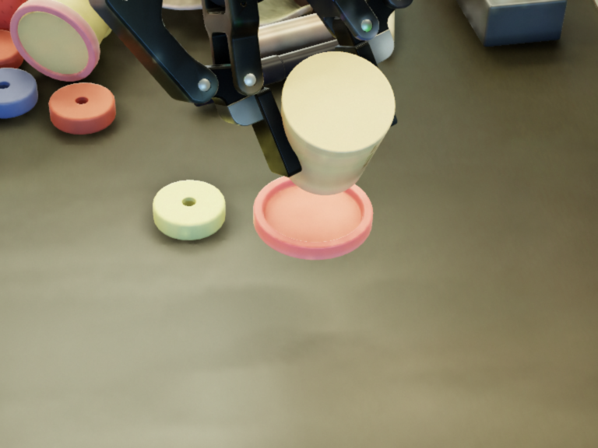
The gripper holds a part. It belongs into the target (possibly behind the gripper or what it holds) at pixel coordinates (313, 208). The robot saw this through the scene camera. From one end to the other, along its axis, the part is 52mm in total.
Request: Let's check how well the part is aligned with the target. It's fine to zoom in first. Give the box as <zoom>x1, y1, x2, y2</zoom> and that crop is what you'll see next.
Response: <zoom>160, 20, 450, 310</zoom>
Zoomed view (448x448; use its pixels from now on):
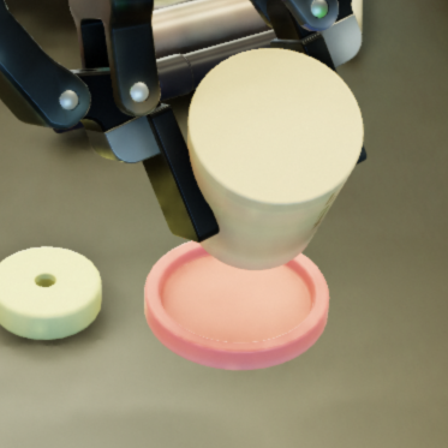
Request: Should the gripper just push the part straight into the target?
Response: Not yet. Tilt the part's tail end 6 degrees to the left and 27 degrees further from the camera, pivoting on its bottom. Shift the part 0.0031 m to the left. Then guide it straight in.
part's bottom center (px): (251, 211)
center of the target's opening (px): (236, 290)
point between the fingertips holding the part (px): (272, 202)
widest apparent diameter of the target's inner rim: 155 px
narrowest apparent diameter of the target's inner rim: 99 px
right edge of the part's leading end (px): (317, 217)
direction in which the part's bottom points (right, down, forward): [-0.11, 0.38, 0.92]
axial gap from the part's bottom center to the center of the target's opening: 0.0281 m
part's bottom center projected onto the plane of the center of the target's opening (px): (247, 287)
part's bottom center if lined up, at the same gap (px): (240, 214)
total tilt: 27 degrees
